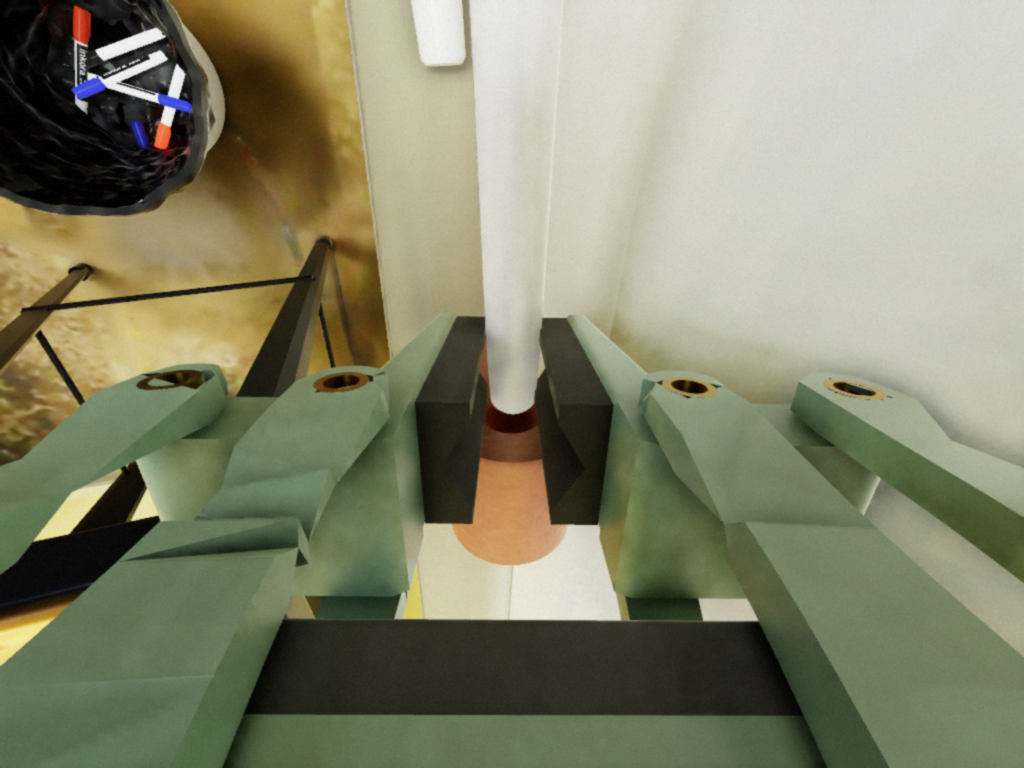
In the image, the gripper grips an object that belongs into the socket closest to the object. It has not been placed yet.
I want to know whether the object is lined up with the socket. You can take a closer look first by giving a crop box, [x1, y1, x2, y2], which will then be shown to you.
[430, 240, 670, 480]
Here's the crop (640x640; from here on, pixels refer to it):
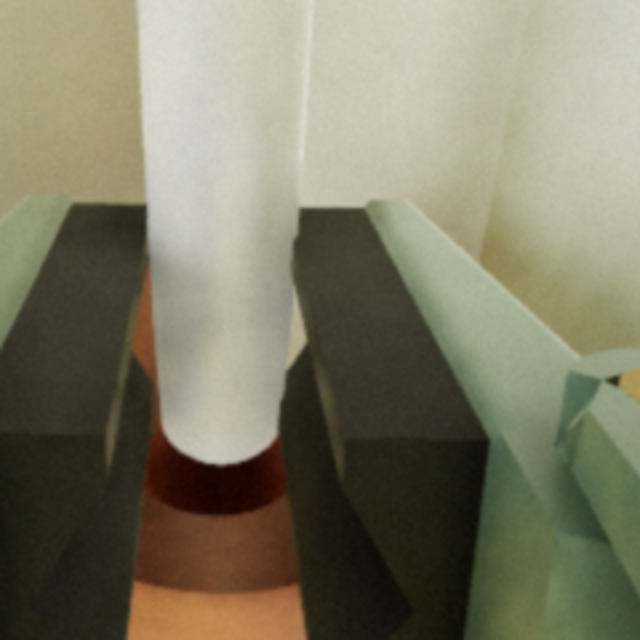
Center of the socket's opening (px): (219, 462)
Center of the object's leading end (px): (221, 428)
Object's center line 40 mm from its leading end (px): (224, 67)
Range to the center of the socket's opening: 11.3 cm
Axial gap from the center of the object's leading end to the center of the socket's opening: 4.5 mm
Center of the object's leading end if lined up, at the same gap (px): (219, 427)
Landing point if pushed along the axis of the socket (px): (220, 463)

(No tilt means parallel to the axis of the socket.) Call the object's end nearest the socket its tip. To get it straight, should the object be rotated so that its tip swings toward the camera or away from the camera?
Toward the camera

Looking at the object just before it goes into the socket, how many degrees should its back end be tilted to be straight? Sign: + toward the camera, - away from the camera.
-11.1°

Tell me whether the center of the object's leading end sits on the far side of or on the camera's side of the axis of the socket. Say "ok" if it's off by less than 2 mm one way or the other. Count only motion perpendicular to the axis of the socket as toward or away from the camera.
ok

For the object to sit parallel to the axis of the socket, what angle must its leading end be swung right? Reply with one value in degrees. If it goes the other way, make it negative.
-0.5
